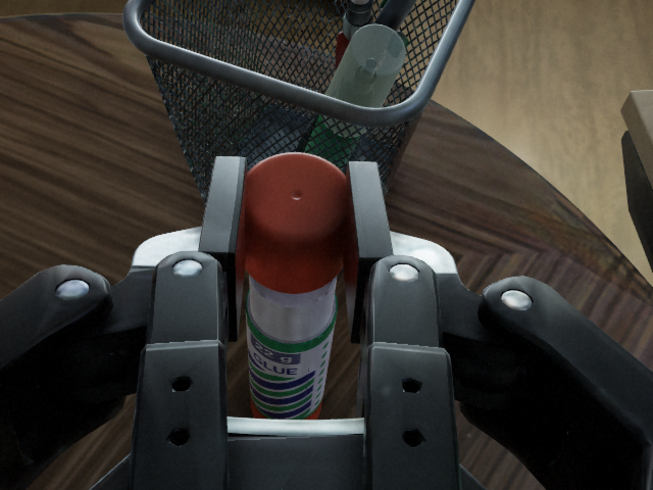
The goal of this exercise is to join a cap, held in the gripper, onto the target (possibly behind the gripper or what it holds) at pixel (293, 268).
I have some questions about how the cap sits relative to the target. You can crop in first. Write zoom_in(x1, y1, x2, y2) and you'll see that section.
zoom_in(180, 140, 410, 370)
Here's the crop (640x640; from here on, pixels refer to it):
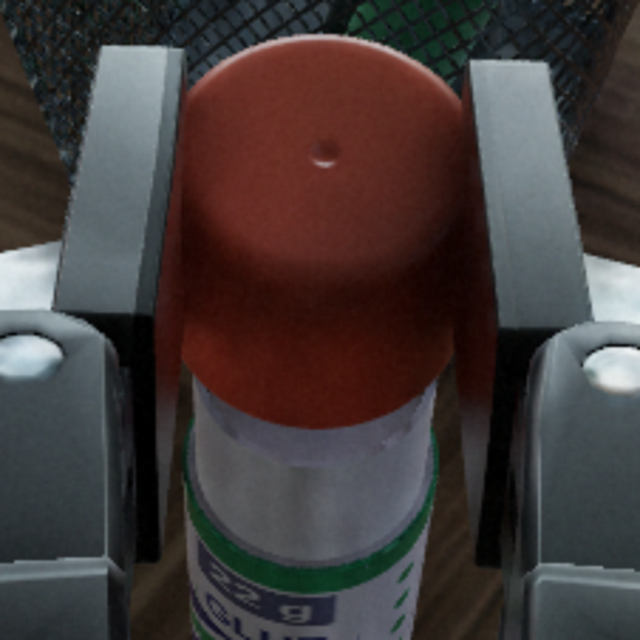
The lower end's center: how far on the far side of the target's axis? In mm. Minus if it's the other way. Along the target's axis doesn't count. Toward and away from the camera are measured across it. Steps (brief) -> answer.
Lower end at x=315, y=299, target at x=316, y=358
Gap along the axis ≈ 14.4 mm
Pushed straight on, it lands at x=311, y=382
Its miss has a component of 24.1 px towards the camera
Scale that way ≈ 9.18 px/mm
Offset = 24.1 / 9.18 = 2.6 mm
Answer: -2.6
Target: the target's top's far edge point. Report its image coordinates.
x=321, y=255
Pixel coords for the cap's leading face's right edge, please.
x=463, y=307
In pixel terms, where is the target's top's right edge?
x=439, y=364
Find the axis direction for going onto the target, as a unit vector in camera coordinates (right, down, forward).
[-0.07, 0.54, 0.84]
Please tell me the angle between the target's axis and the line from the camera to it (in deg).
31 degrees
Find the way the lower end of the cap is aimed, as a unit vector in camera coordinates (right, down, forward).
[-0.07, 0.54, 0.84]
